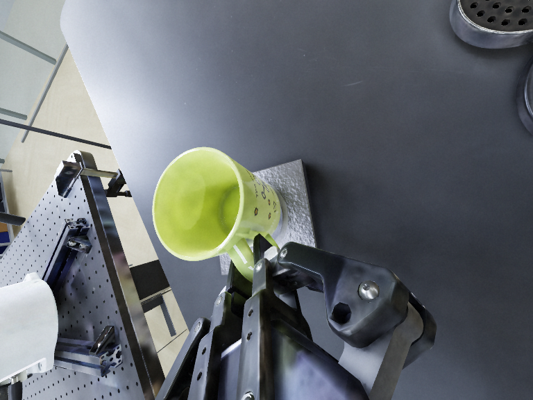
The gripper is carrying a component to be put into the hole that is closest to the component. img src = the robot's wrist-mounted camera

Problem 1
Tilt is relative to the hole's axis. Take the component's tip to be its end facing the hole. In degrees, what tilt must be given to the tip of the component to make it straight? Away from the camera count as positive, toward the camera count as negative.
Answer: -3°

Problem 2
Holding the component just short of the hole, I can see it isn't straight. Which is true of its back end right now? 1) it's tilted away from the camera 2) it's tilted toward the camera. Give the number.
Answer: 2

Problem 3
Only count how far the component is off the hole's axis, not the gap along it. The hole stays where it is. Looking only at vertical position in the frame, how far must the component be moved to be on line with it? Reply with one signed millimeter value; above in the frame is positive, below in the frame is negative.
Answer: -7 mm

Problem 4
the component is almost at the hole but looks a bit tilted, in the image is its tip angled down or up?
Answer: its tip is angled down.

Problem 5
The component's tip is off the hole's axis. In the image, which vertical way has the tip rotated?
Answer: Down
